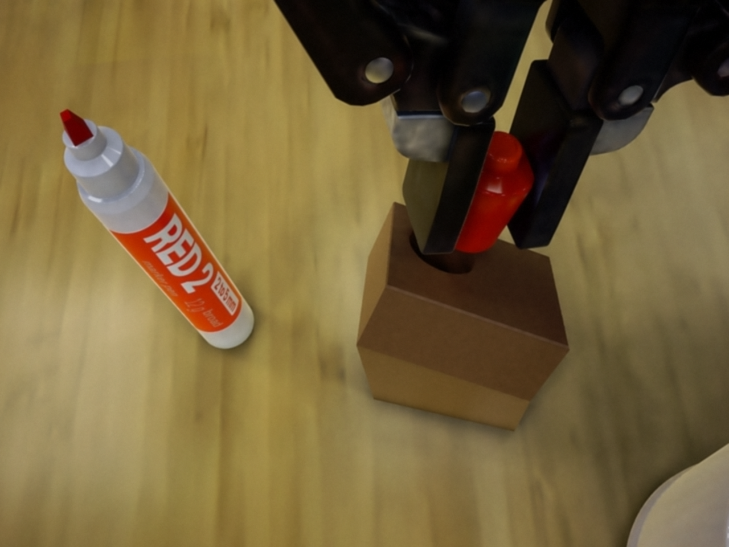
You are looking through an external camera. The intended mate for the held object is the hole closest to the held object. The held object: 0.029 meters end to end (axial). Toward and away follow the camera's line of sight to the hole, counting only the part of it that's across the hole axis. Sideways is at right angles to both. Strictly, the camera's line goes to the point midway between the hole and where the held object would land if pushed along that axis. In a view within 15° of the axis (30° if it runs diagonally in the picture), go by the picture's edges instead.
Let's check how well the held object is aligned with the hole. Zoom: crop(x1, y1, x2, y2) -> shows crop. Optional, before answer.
crop(370, 110, 610, 350)
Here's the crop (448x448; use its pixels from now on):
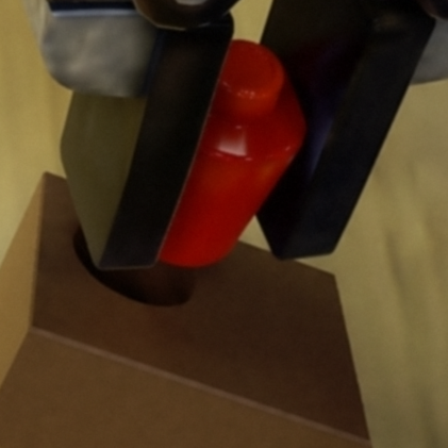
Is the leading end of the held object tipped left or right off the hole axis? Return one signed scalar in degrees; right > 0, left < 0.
3
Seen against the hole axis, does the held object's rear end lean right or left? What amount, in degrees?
left, 3°
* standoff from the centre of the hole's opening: 9.1 mm
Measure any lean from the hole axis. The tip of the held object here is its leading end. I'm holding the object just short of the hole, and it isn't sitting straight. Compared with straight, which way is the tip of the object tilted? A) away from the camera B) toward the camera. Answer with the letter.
A
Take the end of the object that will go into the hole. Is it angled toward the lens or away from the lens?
Away from the lens
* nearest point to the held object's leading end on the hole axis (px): (162, 207)
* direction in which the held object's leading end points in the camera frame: [-0.14, 0.53, 0.84]
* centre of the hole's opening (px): (134, 260)
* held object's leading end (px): (180, 218)
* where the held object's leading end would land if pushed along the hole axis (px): (150, 271)
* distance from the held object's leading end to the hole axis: 2.6 mm
